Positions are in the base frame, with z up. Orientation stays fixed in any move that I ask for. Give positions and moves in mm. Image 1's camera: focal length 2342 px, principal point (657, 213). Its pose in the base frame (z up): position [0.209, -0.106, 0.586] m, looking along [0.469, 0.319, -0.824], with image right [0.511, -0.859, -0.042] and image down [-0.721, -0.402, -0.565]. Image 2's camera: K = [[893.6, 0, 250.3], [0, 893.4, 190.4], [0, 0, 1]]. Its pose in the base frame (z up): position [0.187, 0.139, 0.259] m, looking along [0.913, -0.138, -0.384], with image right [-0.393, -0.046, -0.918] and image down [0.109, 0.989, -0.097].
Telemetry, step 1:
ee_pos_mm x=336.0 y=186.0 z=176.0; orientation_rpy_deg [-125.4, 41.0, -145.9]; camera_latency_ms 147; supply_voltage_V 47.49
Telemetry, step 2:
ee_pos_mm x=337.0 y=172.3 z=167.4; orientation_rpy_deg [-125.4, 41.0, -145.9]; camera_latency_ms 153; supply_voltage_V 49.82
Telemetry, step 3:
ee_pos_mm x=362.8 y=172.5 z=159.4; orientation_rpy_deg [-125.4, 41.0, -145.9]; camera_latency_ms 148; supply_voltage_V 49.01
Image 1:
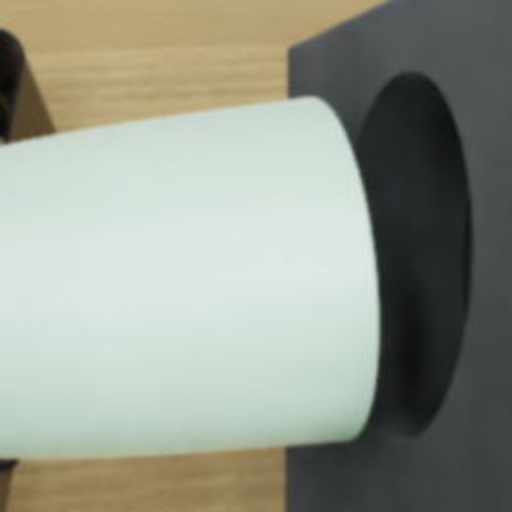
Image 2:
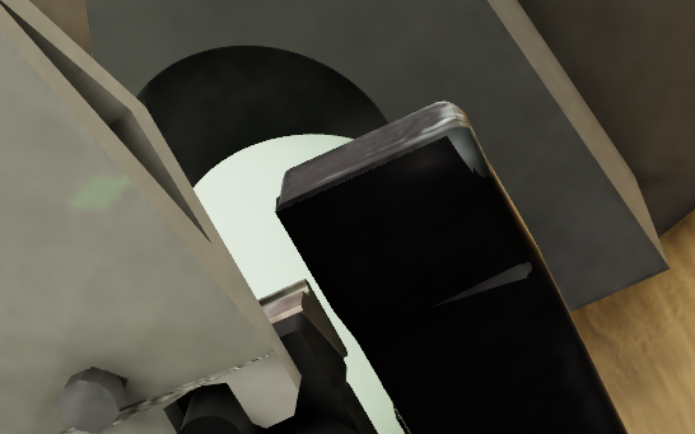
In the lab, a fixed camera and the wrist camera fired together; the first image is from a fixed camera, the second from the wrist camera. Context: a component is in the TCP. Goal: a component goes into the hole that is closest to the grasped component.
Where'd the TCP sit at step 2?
x=337.0 y=172.3 z=167.4
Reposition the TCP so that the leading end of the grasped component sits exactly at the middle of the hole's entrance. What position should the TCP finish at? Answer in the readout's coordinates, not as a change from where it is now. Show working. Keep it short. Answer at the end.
Now at x=362.8 y=172.5 z=159.4
Move by x=3.1 y=-20.4 z=16.1
x: 362.8 + 3.1 = 365.9
y: 172.5 - 20.4 = 152.1
z: 159.4 + 16.1 = 175.5
So: x=365.9 y=152.1 z=175.5
